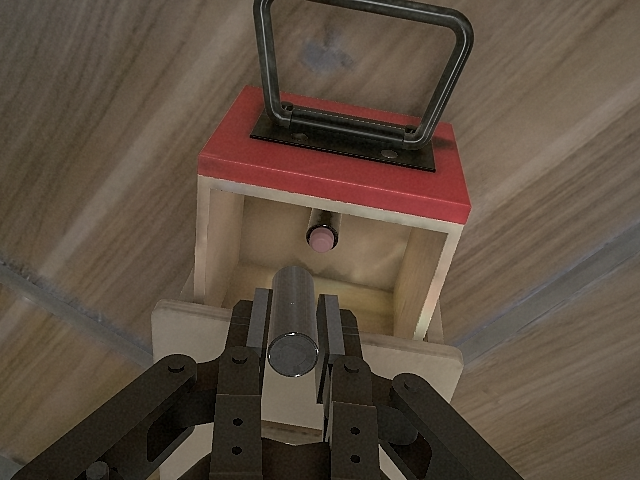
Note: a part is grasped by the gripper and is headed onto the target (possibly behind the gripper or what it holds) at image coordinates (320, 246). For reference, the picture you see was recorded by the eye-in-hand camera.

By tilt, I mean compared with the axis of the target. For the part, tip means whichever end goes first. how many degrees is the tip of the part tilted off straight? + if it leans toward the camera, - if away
-14.2°

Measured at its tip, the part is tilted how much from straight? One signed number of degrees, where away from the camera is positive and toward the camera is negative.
+14.2°

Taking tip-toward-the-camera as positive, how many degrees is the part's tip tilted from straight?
-14.2 degrees

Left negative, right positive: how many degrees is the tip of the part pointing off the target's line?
-5.9°

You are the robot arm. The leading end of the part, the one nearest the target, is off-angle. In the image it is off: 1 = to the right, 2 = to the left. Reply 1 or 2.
2

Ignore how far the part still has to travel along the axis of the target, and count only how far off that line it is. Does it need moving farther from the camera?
No.

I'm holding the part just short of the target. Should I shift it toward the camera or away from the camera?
I should shift it toward the camera.

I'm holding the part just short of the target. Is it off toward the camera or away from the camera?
It's off away from the camera.

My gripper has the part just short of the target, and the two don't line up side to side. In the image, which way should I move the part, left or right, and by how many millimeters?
Right, 9.1 mm

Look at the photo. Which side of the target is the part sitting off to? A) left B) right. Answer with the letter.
A
